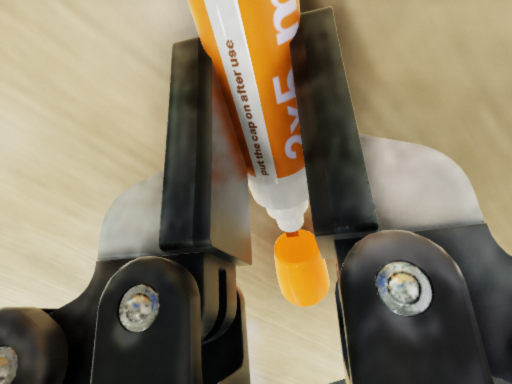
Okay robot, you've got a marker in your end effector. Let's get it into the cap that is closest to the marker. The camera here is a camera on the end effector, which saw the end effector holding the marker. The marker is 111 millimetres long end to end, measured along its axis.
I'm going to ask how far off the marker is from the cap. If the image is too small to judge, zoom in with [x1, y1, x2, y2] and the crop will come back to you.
[220, 150, 410, 340]
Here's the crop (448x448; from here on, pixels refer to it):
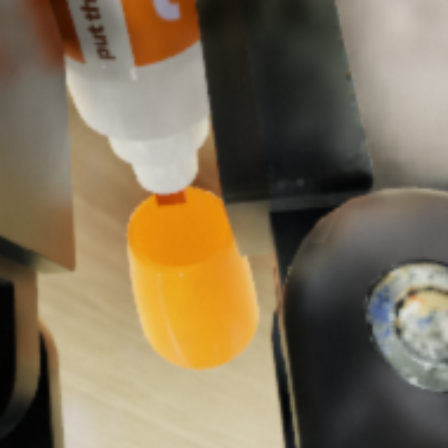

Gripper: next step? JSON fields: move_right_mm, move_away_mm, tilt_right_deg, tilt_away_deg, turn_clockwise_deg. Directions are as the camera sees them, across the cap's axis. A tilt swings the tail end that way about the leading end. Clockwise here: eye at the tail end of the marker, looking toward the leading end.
{"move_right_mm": 0.0, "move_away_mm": 3.1, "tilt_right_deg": 0, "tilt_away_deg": 1, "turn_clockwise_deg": 0}
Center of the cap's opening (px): [179, 227]
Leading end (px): [172, 195]
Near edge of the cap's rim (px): [188, 266]
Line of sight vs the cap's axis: 37 deg
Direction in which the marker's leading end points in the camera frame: [0.21, 0.72, 0.66]
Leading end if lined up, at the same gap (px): [169, 177]
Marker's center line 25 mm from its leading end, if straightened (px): [139, 39]
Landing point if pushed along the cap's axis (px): [183, 245]
